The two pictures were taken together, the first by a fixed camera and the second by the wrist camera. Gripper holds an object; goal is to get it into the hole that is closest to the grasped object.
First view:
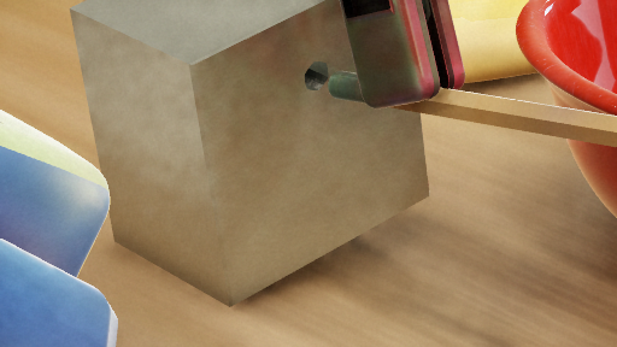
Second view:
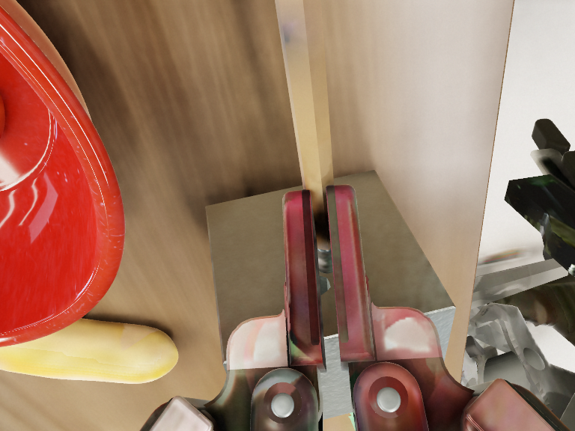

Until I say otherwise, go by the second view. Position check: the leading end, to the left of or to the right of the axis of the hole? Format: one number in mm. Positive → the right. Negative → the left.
3.3

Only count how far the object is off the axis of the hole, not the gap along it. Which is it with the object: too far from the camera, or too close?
Too close to the camera, 2.2 mm.

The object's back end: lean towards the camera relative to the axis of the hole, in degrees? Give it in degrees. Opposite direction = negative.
10

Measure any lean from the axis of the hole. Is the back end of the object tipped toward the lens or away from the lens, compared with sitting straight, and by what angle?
Toward the lens, 10°
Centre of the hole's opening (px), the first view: [316, 76]
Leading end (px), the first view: [337, 84]
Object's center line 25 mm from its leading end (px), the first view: [407, 96]
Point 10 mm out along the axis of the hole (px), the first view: [343, 87]
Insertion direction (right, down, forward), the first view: [-0.64, -0.31, 0.70]
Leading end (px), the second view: [327, 264]
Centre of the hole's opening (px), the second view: [317, 285]
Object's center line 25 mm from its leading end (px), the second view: [321, 212]
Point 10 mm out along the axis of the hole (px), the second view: [315, 263]
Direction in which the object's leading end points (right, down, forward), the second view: [0.12, 0.60, 0.79]
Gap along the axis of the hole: 11.6 mm
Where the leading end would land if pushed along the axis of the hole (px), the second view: [329, 289]
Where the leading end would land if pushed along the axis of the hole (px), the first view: [306, 70]

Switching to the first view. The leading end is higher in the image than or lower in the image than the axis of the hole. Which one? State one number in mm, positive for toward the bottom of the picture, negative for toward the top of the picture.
-0.2
